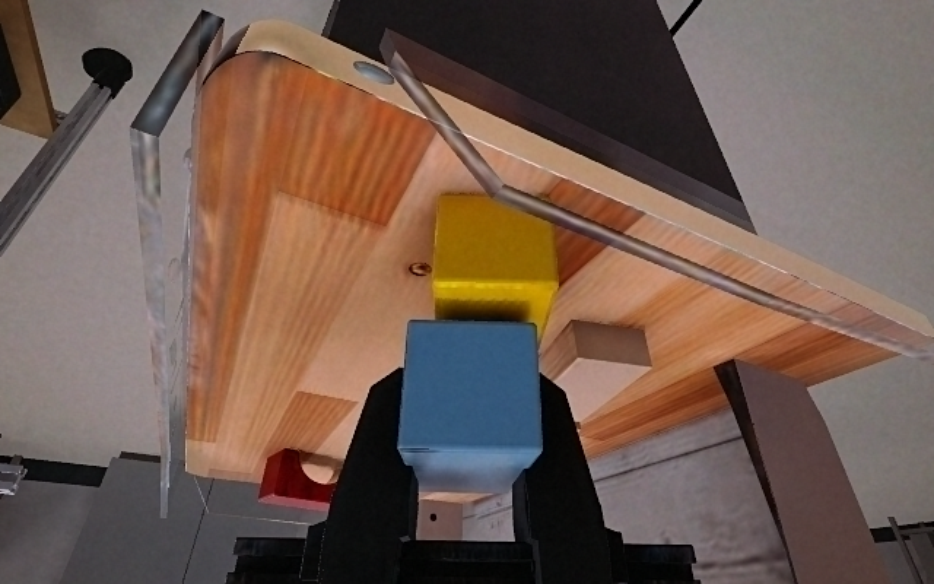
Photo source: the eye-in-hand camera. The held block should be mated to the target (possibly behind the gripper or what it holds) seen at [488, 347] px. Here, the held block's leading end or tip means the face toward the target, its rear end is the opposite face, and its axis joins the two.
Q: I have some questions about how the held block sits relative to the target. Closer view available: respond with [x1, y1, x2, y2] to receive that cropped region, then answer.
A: [310, 190, 630, 510]
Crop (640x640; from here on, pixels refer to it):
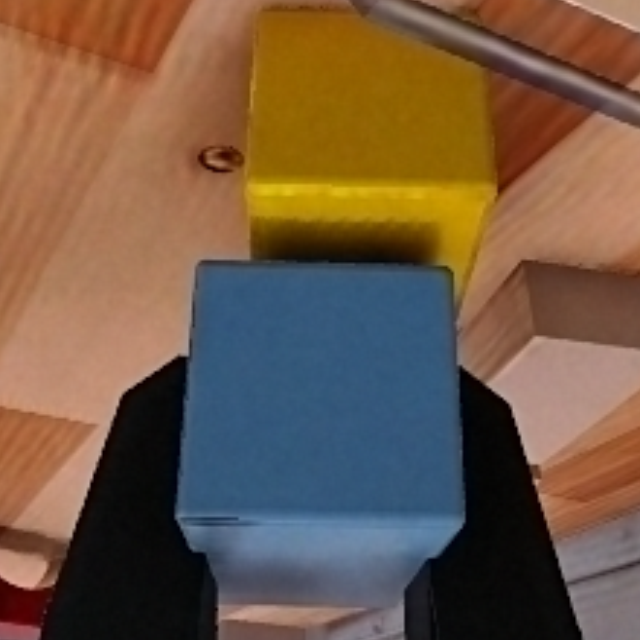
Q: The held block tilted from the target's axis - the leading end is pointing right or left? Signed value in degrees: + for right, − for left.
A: 0
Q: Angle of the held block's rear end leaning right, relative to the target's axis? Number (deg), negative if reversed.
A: 0
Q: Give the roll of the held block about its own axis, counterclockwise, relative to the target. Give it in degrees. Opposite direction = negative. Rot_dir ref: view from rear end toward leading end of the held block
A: -1
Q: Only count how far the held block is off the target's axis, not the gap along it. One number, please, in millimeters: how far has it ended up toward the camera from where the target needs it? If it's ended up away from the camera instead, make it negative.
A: -5.1 mm
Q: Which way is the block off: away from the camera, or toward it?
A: away
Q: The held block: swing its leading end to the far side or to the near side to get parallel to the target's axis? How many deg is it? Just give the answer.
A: far side, 4 deg
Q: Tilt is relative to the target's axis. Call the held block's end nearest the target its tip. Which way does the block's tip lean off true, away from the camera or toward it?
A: Toward
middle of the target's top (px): [357, 314]
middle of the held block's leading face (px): [316, 356]
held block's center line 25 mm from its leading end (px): [314, 545]
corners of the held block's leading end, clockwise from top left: [194, 255], [454, 261], [398, 424], [223, 420]
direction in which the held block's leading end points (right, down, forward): [0.01, -0.87, 0.50]
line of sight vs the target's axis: 63 deg
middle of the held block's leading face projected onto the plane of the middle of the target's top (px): [317, 331]
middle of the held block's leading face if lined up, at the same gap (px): [357, 340]
